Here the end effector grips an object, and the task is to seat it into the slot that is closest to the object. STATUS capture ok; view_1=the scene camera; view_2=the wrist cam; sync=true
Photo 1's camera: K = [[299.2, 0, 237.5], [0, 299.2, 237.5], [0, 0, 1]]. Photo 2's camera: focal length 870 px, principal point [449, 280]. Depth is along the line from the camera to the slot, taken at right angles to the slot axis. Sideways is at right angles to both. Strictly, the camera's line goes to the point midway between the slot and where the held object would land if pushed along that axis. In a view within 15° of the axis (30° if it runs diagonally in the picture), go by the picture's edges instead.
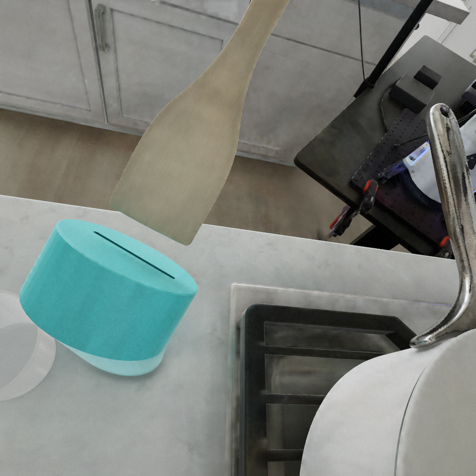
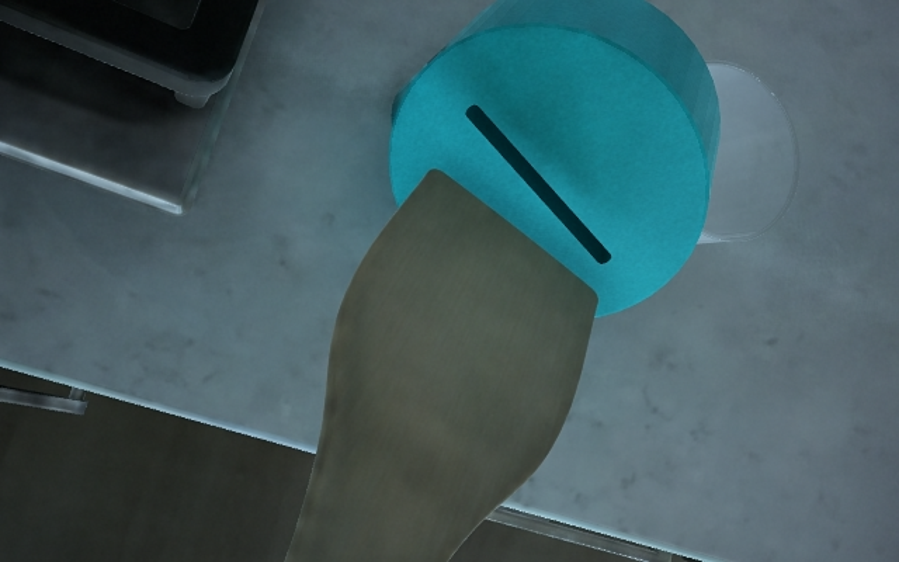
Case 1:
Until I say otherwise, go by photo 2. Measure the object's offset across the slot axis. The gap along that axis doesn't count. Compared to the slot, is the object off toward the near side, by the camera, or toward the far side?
Toward the far side, 4.8 mm.

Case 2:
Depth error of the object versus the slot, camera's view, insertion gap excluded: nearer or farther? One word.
farther

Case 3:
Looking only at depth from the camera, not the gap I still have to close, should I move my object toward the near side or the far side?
Toward the near side.

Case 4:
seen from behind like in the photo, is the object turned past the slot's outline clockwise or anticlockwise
anticlockwise

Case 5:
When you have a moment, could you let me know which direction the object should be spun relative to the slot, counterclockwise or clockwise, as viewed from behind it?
Clockwise

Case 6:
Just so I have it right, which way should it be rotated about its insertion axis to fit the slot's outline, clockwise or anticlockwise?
Clockwise
